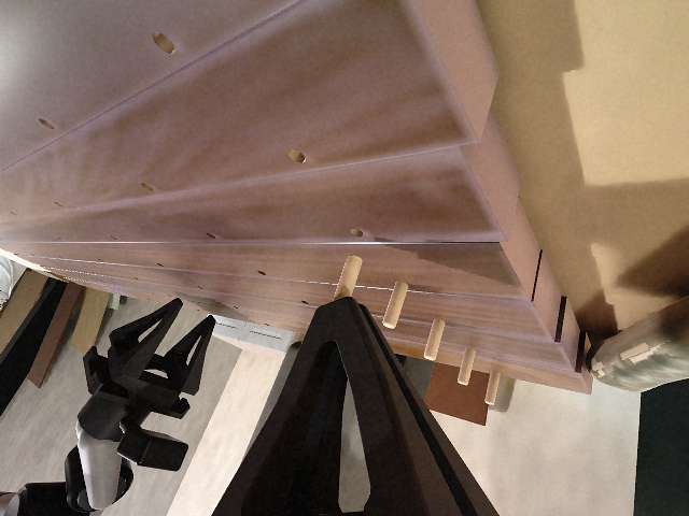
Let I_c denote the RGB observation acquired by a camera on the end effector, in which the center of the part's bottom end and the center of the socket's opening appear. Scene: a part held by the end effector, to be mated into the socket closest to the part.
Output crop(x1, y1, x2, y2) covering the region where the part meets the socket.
crop(290, 190, 410, 310)
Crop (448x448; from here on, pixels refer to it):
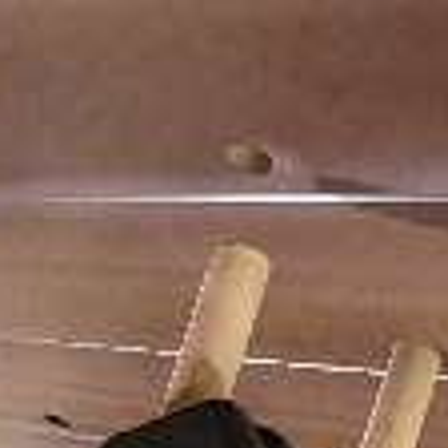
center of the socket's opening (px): x=252, y=160
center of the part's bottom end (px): x=244, y=253
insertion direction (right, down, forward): [0.34, -0.87, 0.37]
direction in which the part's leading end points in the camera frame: [0.31, -0.90, 0.32]
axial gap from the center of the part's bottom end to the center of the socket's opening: 8.4 mm
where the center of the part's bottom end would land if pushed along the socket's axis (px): x=272, y=178

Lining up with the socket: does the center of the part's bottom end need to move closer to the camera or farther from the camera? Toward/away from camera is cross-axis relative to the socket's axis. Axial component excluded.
closer

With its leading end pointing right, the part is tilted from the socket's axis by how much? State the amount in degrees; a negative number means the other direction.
-2

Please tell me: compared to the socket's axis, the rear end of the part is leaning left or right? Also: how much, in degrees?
right, 2°
